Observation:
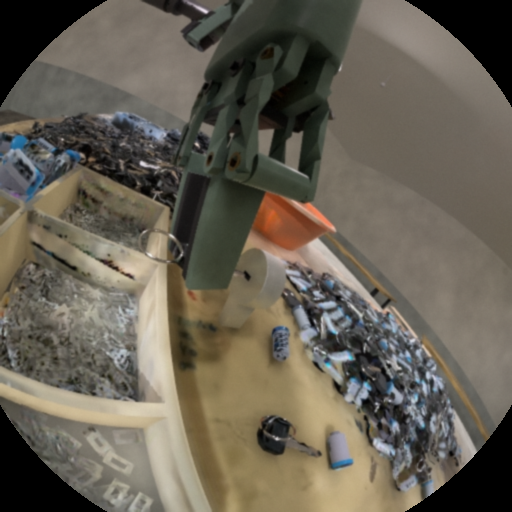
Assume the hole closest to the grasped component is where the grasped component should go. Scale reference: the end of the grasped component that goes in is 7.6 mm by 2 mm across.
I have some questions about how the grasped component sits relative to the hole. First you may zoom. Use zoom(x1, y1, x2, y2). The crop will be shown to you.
zoom(190, 230, 290, 330)
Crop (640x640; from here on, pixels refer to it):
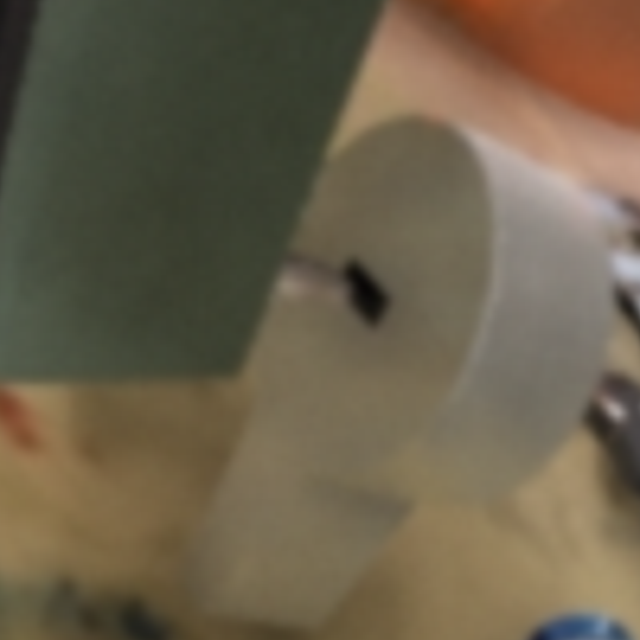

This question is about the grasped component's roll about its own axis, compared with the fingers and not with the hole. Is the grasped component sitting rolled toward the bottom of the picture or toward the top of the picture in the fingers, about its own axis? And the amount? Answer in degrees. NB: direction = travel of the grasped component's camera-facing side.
Unclear from this view: probably between 24 degrees up and 14 degrees down. A closer look or another angle would help.

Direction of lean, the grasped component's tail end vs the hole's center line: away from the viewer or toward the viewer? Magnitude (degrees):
Unclear from this view: somewhere between 16 degrees toward and 12 degrees away. I'd look again from closer, or from another side.

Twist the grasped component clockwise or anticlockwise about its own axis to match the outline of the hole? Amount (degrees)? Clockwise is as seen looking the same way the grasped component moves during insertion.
Can't tell exactly from this view: somewhere between 15 degrees clockwise and 23 degrees anticlockwise. I'd look again from closer, or from another side.
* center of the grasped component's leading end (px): (347, 290)
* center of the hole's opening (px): (362, 292)
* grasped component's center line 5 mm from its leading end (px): (315, 281)
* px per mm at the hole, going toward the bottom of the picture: 8.9
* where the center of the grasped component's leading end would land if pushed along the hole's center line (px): (368, 297)
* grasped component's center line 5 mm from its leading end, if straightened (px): (311, 278)
